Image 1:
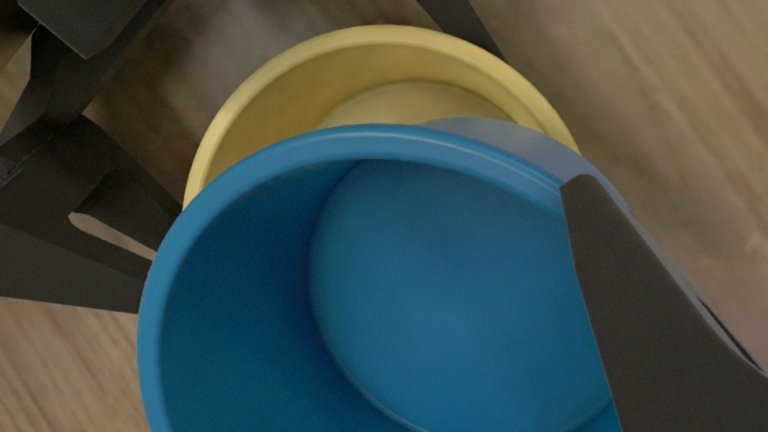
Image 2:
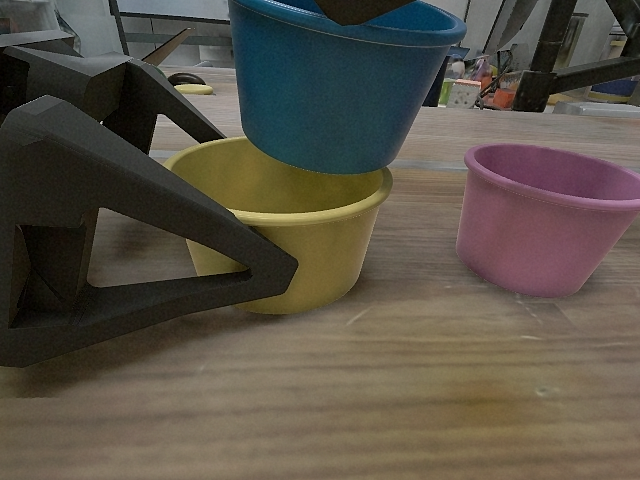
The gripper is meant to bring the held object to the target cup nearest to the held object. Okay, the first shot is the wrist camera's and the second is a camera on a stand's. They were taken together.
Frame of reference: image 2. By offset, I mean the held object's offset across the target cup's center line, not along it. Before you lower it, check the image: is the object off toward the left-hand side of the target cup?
No
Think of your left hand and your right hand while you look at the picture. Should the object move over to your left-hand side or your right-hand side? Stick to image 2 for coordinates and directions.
It should move over to the left-hand side.
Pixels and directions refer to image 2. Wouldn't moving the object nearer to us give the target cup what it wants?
Yes
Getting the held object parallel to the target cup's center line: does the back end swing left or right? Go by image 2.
left
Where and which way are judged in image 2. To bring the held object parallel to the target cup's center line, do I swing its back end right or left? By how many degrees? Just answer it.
6° left
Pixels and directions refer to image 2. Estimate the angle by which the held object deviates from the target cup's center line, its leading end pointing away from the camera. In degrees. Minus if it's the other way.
12
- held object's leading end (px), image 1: (471,287)
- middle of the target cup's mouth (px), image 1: (377,244)
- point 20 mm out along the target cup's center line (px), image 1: (352,260)
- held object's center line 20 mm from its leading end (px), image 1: (445,333)
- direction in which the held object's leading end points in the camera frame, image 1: [0.32, -0.30, 0.90]
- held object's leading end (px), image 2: (321,131)
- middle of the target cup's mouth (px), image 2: (279,165)
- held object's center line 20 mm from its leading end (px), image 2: (330,83)
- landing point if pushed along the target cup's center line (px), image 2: (320,156)
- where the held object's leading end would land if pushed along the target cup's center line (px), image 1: (476,276)
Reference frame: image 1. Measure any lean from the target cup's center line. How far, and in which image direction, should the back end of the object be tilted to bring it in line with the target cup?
6° to the right
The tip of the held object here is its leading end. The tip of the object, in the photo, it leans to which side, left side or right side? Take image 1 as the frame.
right
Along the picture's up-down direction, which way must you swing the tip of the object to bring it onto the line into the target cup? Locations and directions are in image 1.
Downward
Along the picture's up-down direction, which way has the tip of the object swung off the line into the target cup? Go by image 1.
Upward
